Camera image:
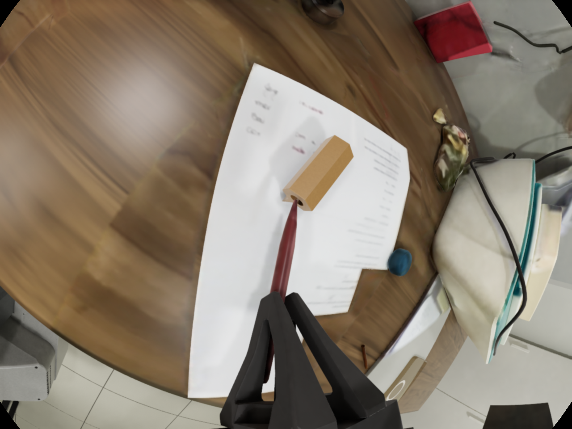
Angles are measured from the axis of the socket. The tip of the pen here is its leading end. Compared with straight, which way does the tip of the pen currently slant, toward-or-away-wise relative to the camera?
Away from the camera
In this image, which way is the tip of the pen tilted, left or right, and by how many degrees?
Left, 26.7 degrees
